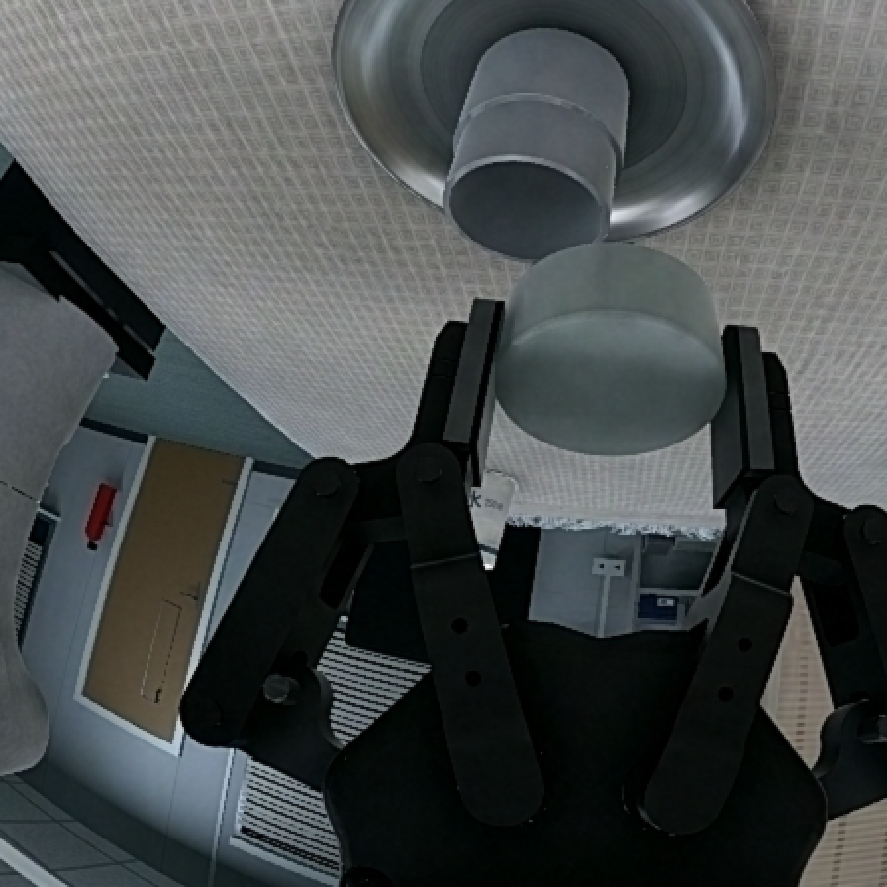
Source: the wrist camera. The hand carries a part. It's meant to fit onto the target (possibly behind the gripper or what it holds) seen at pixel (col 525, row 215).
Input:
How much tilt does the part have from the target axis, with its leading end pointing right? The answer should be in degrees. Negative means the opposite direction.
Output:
-2
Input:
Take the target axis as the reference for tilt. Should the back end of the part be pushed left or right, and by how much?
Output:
Left, 2°
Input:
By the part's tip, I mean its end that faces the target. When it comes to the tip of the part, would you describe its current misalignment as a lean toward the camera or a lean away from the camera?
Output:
Away
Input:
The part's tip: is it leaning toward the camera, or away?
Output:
away
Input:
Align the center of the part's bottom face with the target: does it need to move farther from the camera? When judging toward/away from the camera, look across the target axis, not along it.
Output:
No
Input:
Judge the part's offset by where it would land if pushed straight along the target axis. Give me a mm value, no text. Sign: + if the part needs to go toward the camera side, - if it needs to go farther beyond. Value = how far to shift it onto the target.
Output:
1.6
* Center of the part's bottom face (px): [611, 324]
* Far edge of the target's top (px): [522, 263]
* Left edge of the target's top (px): [442, 203]
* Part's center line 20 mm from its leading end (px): [609, 388]
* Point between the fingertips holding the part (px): [611, 348]
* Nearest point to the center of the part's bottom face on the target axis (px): [507, 305]
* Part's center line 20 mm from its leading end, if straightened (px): [603, 399]
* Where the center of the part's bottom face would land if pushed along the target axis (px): [619, 233]
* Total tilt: 14°
